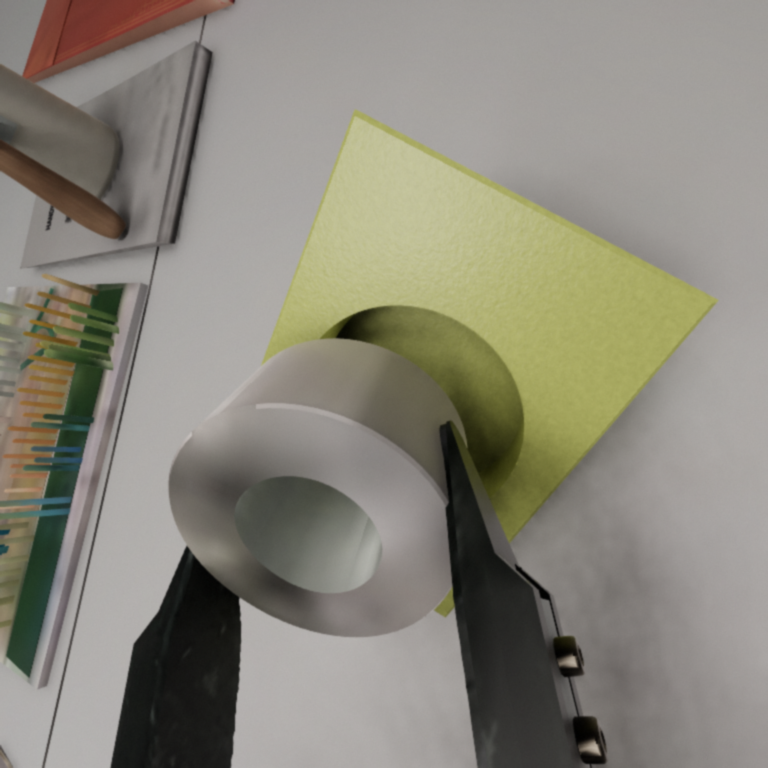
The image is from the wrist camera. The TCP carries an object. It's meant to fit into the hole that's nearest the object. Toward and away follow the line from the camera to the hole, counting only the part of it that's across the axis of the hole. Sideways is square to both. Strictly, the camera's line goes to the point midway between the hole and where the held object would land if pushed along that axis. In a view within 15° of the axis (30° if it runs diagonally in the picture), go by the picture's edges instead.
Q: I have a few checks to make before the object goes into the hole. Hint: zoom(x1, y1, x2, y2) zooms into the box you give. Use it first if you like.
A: zoom(160, 230, 620, 690)
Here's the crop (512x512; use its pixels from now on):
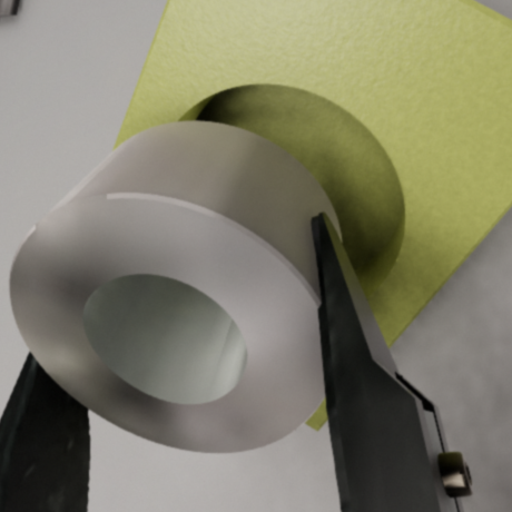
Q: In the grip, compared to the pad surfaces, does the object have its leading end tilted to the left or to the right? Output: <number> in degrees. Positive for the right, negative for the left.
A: 0
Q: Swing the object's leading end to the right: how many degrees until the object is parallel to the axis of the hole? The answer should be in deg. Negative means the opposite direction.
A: +8
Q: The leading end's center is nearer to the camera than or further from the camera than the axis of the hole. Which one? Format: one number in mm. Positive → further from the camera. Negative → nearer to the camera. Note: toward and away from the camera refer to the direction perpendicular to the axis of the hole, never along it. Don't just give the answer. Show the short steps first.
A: Leading end at [210, 241], hole at [269, 213]
Gap along the axis ≈ 8.2 mm
Pushed straight in, it lands at [222, 226]
Its miss has a component of 37.7 px further from the camera
Scale that way ≈ 3.4 px/mm
Offset = 37.7 / 3.4 = 11.1 mm
So: +11.1
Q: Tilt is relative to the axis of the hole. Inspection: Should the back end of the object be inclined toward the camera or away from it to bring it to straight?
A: The back end should be inclined 3° toward the camera.
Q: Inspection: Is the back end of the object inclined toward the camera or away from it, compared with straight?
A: The back end is inclined 3° away from the camera.
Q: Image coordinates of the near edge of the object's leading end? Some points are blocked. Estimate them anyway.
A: [276, 143]
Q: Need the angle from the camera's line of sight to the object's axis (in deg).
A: 39°
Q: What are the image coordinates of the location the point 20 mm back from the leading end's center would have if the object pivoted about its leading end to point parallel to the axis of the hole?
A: [175, 286]
